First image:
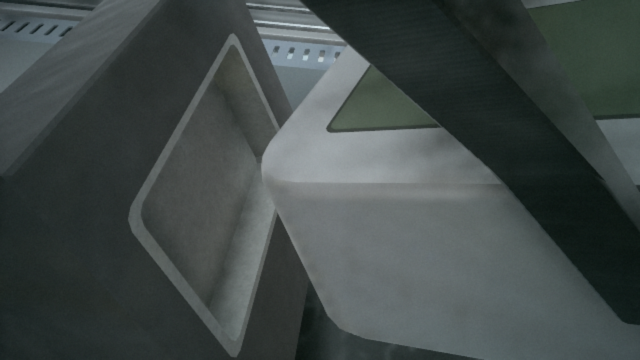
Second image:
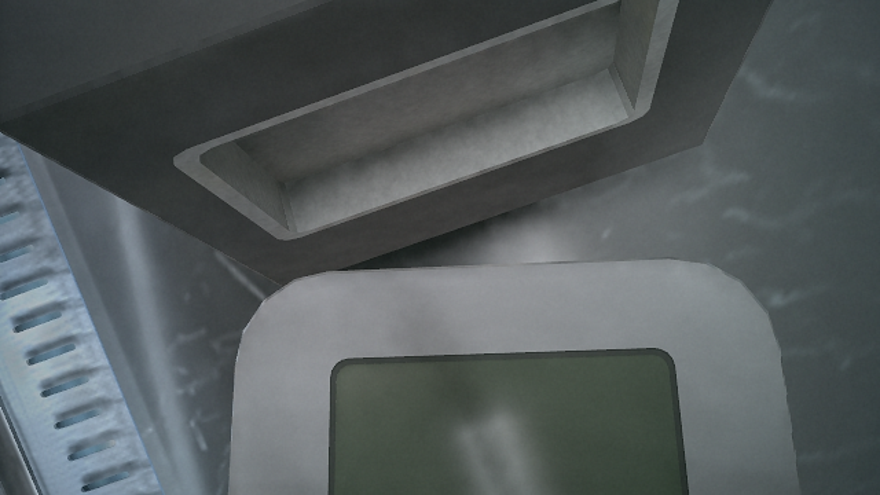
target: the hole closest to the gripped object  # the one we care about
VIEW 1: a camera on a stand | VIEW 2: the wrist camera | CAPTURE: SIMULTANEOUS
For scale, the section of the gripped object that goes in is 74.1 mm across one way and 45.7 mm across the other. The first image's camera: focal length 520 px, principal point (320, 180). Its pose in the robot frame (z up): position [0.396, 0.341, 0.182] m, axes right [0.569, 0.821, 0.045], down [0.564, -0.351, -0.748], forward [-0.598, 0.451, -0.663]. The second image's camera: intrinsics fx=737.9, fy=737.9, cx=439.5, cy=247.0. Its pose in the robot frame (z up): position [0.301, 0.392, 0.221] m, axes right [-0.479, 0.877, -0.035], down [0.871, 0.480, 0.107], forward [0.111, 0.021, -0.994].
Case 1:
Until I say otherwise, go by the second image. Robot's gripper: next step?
Swing the gripped object's rear end 15.8° right, pivoting on its leading end. Turn it 3.7° counterclockwise, as seen from its rear end. Then guide it straight in.
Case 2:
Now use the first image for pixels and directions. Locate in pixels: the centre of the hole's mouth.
(234, 178)
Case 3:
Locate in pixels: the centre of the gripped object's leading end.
(341, 158)
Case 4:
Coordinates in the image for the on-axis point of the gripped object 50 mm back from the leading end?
(555, 154)
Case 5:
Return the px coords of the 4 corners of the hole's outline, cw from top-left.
(233, 40), (289, 157), (236, 346), (135, 215)
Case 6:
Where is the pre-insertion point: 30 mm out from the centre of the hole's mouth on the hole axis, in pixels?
(338, 158)
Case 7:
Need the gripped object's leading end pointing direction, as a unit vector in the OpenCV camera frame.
[-0.86, 0.00, 0.51]
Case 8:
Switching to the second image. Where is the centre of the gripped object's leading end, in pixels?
(497, 293)
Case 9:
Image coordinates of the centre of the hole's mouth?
(444, 133)
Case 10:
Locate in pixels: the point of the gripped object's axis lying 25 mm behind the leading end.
(504, 447)
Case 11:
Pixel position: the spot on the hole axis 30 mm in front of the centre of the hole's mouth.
(497, 289)
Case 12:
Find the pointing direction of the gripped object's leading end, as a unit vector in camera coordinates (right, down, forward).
[-0.02, -0.96, 0.27]
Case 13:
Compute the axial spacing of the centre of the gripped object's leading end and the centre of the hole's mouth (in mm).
31 mm
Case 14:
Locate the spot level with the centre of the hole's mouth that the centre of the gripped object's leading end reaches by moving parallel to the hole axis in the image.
(443, 134)
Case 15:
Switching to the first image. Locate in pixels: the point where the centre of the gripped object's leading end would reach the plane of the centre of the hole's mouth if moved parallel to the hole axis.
(235, 178)
